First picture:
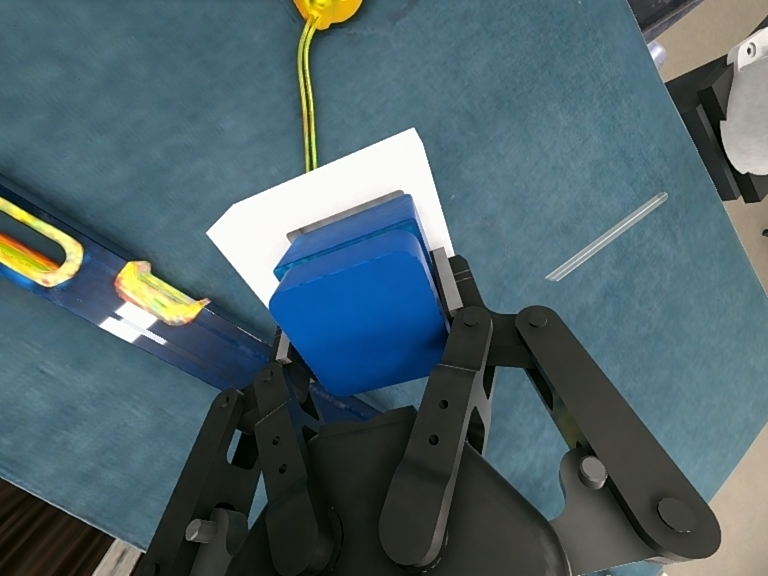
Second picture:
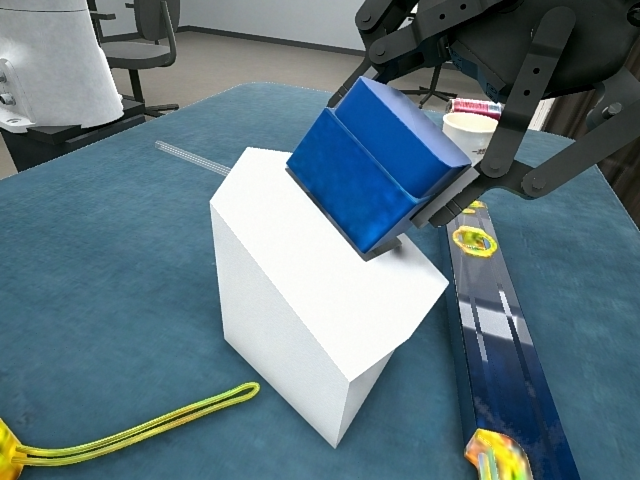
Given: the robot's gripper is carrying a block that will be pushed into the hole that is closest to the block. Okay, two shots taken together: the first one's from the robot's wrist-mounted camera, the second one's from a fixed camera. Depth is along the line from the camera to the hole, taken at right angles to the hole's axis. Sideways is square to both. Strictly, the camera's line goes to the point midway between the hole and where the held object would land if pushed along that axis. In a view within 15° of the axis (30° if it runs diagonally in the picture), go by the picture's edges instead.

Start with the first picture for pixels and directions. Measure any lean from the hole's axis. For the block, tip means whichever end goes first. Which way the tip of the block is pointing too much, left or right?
It points too much to the right.
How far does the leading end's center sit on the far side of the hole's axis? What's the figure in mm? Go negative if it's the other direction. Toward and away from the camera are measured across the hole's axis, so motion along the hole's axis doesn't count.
0.8
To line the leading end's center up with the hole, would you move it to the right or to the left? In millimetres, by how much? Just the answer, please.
left, 4.3 mm
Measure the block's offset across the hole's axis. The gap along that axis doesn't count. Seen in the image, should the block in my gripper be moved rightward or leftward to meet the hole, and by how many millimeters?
Leftward, 4.3 mm
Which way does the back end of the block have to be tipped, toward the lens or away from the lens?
Away from the lens
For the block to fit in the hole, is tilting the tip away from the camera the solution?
No
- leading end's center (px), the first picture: [374, 269]
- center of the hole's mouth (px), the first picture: [366, 263]
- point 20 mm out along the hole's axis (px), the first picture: [365, 285]
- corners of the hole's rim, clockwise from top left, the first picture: [284, 233], [402, 188], [438, 288], [339, 319]
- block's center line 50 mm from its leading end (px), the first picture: [367, 329]
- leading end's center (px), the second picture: [351, 199]
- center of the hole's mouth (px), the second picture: [349, 209]
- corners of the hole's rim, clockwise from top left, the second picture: [283, 168], [337, 171], [403, 243], [365, 262]
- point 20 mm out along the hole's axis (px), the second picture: [373, 183]
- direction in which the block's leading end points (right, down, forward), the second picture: [-0.57, 0.63, 0.53]
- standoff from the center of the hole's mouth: 4.3 mm
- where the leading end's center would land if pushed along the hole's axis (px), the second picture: [346, 204]
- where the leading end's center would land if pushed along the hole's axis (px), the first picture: [374, 264]
